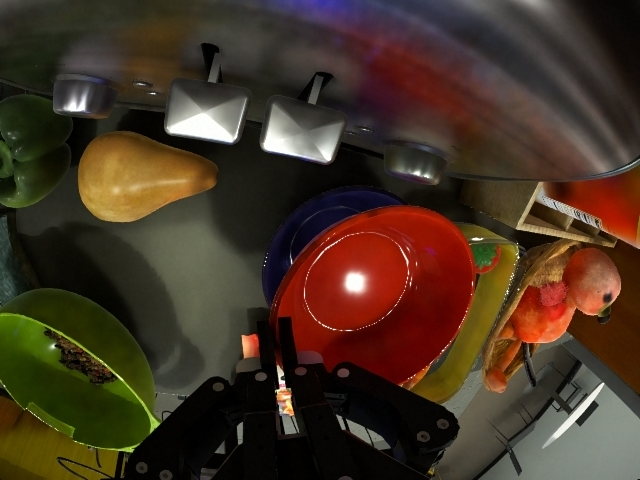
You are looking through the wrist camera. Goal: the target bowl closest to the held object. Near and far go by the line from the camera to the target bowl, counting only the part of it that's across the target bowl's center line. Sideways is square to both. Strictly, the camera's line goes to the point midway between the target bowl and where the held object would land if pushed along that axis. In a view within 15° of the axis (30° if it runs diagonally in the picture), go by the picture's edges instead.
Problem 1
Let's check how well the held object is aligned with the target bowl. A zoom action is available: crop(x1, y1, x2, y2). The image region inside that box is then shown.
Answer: crop(190, 100, 480, 390)
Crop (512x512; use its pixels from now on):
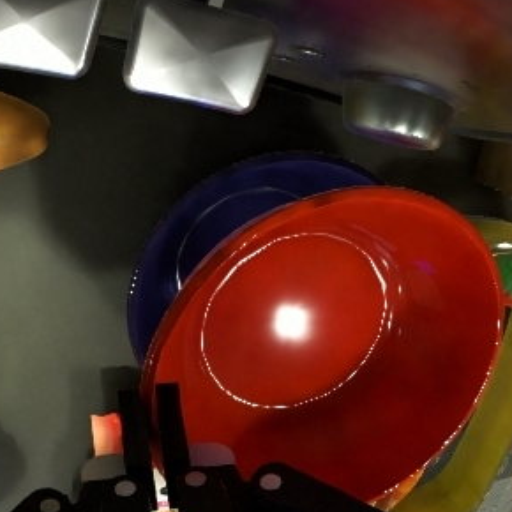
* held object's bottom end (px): (298, 326)
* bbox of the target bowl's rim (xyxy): [134, 160, 417, 424]
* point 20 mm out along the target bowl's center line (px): (303, 332)
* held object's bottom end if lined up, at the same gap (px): (299, 326)
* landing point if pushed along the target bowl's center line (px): (286, 308)
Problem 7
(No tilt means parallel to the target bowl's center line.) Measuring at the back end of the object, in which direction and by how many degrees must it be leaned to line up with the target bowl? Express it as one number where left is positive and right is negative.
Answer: +2°
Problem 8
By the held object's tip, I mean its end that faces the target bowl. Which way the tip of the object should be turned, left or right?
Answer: It should be turned to the right.
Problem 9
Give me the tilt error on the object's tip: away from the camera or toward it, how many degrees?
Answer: Away from the camera, 2°
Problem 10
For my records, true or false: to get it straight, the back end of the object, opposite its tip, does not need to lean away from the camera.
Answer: False
